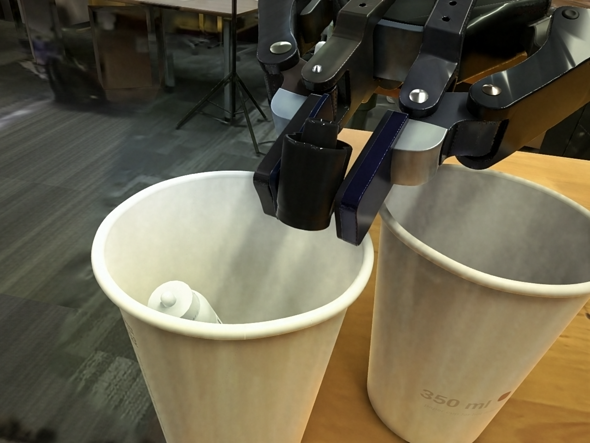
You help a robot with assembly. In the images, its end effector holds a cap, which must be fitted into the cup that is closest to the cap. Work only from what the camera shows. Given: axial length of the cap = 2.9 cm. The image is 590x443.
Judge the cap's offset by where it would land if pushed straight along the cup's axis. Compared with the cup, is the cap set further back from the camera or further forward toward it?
Further forward

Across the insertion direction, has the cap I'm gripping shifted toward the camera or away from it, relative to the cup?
It has shifted toward the camera.

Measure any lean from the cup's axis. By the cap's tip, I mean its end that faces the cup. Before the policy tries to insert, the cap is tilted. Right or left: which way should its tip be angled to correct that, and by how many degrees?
Right, 6 degrees

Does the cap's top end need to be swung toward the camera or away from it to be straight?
The top end needs to be swung toward the camera.

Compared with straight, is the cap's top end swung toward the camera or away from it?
The top end is swung away from the camera.

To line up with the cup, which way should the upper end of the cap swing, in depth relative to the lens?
Toward the lens

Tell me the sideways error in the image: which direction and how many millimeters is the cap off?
Right, 19.2 mm

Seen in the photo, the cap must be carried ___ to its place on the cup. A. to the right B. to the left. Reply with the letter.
B
